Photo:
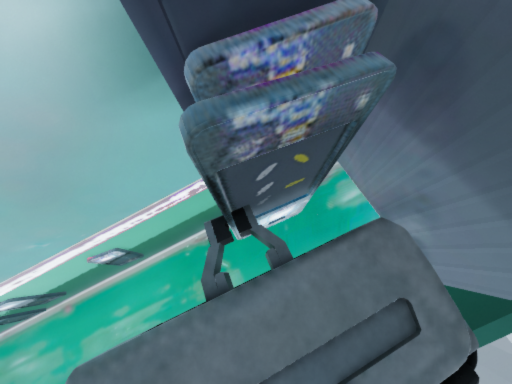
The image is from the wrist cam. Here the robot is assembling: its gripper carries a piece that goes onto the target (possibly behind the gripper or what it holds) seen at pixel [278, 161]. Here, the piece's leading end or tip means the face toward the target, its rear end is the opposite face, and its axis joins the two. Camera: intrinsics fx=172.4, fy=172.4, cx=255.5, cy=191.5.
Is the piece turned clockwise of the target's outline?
Yes.
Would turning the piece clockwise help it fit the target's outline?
No.
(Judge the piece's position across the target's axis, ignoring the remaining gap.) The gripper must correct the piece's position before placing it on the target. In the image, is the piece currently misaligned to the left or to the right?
To the left
